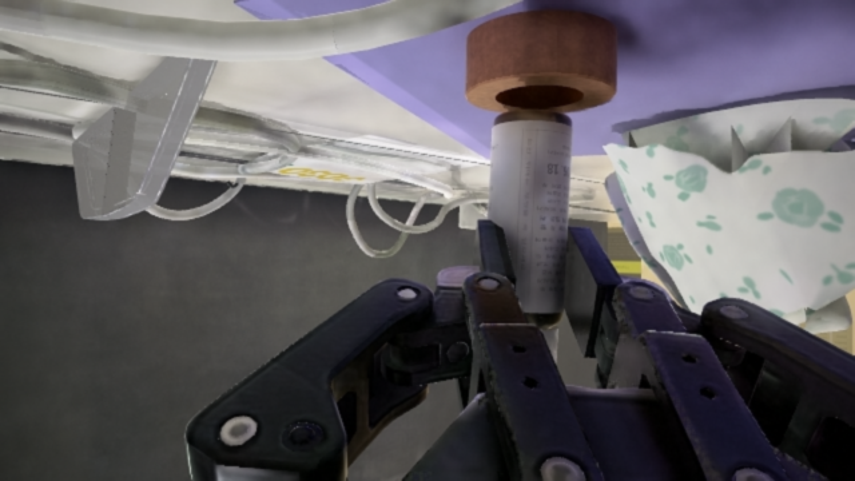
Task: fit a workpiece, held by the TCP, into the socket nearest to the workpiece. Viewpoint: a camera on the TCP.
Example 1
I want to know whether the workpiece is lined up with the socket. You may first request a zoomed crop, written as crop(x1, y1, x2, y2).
crop(350, 0, 730, 380)
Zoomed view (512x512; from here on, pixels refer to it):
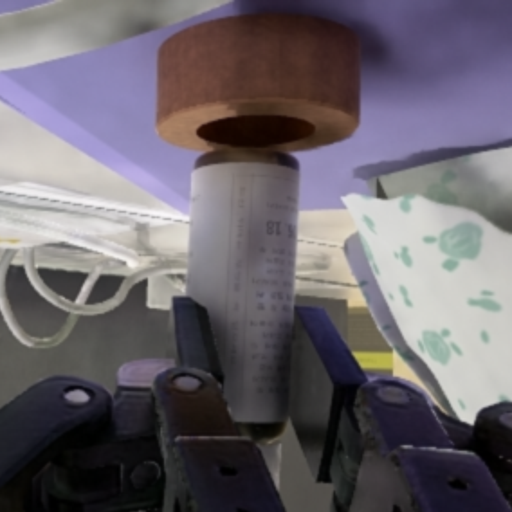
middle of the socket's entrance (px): (254, 131)
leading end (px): (246, 158)
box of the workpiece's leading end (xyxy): [194, 145, 299, 169]
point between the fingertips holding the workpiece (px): (240, 339)
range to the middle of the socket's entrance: 17.1 cm
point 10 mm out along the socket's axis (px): (253, 177)
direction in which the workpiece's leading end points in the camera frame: [0.05, -1.00, 0.01]
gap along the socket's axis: 4 mm
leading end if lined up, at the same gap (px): (254, 151)
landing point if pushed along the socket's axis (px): (246, 139)
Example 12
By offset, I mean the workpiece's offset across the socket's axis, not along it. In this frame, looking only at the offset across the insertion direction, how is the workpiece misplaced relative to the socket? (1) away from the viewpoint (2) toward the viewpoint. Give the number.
1
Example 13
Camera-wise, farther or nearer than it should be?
Farther
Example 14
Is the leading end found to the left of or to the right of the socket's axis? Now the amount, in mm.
left, 2 mm
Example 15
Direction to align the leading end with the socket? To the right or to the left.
right
